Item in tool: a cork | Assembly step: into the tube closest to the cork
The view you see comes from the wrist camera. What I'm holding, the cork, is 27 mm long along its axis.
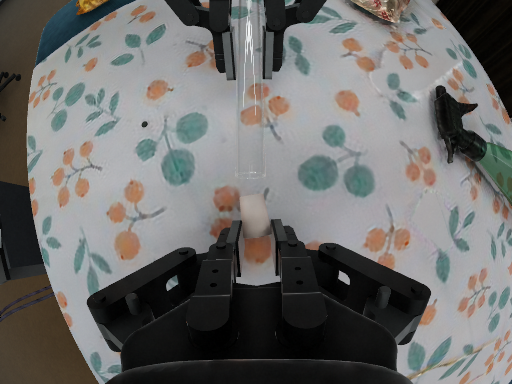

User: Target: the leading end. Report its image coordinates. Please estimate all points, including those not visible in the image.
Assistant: [251, 195]
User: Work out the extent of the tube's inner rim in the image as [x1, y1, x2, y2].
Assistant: [237, 173, 263, 178]
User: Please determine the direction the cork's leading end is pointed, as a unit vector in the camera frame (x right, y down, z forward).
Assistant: [-0.16, -0.98, 0.07]
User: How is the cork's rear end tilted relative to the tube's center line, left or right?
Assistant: Right
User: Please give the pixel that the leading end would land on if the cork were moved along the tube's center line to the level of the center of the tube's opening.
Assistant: [251, 177]
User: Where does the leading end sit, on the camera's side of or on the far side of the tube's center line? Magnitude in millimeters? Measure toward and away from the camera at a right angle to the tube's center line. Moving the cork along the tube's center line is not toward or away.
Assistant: Can't tell exactly from this view: probably between 2 mm to the far side and 16 mm to the far side. A closer look or another angle would help.
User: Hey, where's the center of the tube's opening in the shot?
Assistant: [250, 176]
